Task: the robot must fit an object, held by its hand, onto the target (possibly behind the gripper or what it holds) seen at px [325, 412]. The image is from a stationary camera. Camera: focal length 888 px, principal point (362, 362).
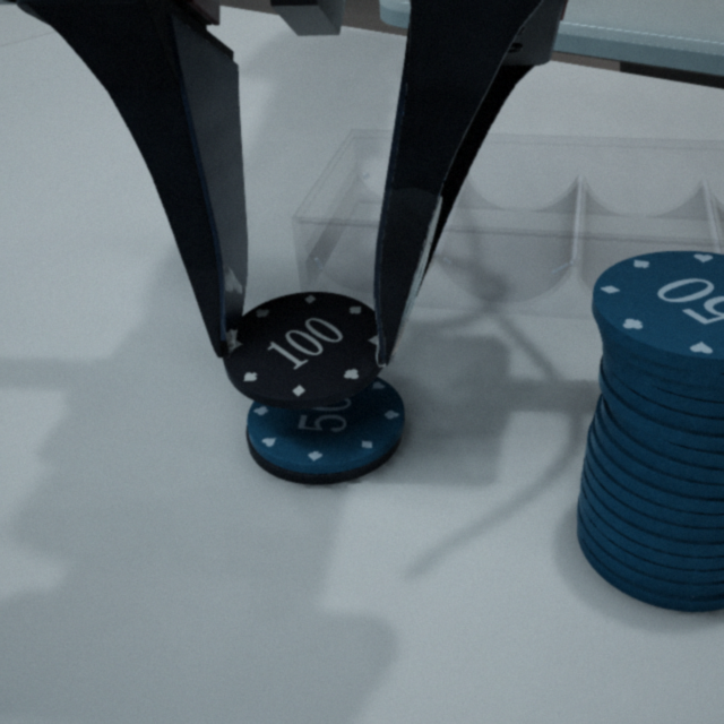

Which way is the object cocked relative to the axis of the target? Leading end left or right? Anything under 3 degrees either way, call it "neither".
neither
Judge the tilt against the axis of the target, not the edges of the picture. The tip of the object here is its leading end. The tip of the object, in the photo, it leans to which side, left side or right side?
right
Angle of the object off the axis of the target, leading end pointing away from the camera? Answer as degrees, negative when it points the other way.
+7
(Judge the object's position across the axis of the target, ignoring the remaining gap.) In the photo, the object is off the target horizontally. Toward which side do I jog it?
The right side
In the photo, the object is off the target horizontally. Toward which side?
The left side
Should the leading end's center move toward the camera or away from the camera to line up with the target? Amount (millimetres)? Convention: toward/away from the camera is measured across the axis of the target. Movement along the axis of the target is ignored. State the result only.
Toward, 1.5 mm
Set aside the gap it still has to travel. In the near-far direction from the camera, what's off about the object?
It's too far from the camera.
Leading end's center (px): (306, 351)
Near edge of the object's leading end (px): (311, 408)
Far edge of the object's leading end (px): (301, 301)
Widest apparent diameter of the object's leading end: 164 px
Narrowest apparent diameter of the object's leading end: 107 px
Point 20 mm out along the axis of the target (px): (319, 343)
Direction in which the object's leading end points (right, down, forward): [0.07, 0.74, 0.67]
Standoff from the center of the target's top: 17.2 mm
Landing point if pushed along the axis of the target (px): (312, 410)
